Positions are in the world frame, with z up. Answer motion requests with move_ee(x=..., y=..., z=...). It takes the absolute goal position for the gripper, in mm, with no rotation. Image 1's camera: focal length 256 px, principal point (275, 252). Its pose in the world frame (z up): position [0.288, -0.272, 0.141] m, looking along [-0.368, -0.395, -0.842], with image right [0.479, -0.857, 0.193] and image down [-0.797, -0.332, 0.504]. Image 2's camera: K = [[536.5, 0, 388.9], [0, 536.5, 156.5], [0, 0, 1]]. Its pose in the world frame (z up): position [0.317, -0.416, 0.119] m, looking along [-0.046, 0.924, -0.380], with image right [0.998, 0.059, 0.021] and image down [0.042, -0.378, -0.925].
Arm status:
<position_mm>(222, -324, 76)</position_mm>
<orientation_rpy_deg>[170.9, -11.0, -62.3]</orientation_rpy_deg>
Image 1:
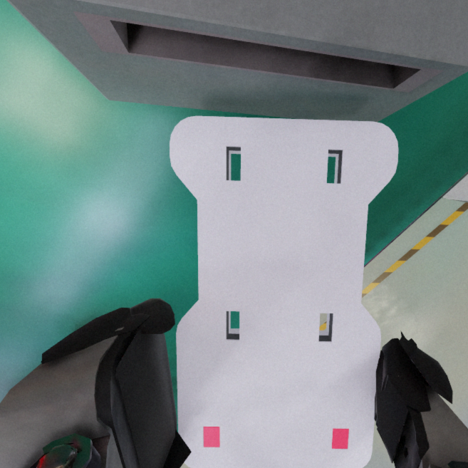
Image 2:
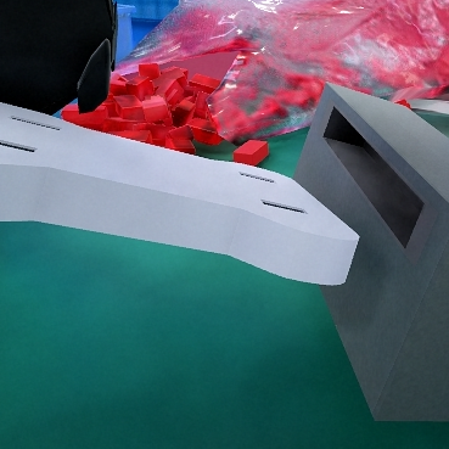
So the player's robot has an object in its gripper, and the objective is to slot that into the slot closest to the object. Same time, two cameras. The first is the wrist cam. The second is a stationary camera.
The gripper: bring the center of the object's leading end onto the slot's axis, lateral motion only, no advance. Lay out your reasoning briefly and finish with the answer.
Now at (222, -324, 76)
Move by (3, 8, 15)
x: 222 + 3 = 225
y: -324 + 8 = -316
z: 76 + 15 = 91
Final answer: move_ee(x=225, y=-316, z=91)
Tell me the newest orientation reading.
[170.9, -11.0, -62.3]
